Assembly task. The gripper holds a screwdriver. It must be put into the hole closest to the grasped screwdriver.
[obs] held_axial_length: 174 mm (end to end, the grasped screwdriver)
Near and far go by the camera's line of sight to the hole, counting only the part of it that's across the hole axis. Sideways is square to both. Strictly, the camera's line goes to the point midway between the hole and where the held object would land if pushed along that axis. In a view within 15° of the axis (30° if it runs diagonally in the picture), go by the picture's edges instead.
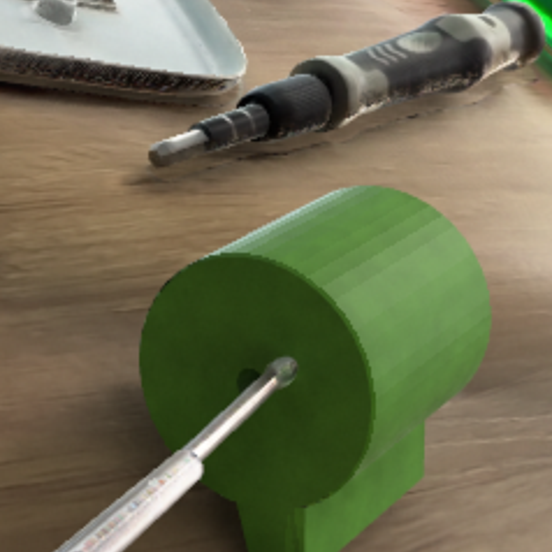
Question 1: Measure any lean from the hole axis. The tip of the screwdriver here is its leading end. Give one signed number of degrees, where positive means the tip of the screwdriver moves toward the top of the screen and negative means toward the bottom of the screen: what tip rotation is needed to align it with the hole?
-4.7
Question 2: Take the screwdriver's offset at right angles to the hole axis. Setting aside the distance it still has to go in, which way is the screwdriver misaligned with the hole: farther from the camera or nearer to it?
Nearer
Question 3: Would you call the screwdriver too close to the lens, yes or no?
Yes
